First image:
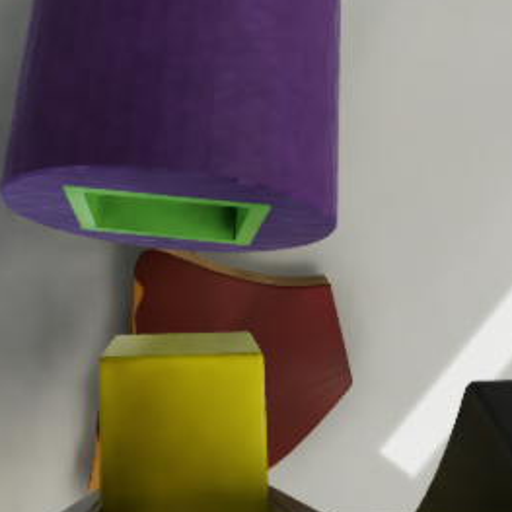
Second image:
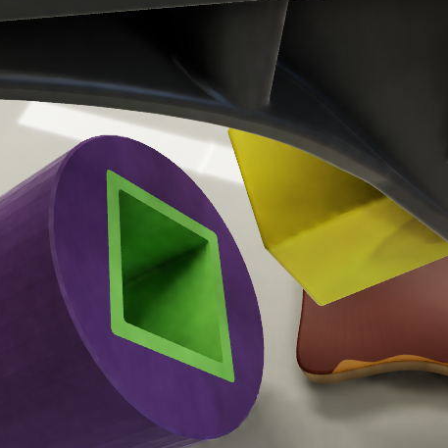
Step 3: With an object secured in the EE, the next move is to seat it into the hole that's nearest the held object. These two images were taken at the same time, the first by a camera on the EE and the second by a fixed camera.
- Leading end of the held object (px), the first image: [181, 342]
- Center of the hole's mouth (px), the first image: [166, 218]
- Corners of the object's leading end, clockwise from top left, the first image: [115, 334], [250, 331], [263, 353], [98, 357]
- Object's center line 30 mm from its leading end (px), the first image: [186, 508]
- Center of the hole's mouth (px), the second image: [171, 276]
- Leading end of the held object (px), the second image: [273, 219]
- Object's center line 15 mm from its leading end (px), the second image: [344, 186]
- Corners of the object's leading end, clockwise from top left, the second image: [225, 127], [280, 196], [319, 308], [263, 249]
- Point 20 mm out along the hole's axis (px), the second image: [250, 238]
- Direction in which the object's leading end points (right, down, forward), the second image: [-0.84, 0.42, 0.34]
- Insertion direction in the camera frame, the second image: [-0.73, 0.40, 0.55]
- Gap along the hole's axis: 22.9 mm
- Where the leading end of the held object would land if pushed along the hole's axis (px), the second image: [184, 262]
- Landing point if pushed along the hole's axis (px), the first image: [191, 226]
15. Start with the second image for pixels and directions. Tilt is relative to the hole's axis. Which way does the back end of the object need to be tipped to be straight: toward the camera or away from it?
The back end needs to be tipped toward the camera.
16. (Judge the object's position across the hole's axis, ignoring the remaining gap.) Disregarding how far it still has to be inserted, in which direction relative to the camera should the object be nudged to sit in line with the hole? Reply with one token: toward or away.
toward
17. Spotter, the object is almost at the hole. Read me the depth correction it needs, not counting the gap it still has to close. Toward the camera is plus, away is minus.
+7.2 mm
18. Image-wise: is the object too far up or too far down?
Too far up
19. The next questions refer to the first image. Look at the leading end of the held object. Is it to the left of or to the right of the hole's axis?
Right
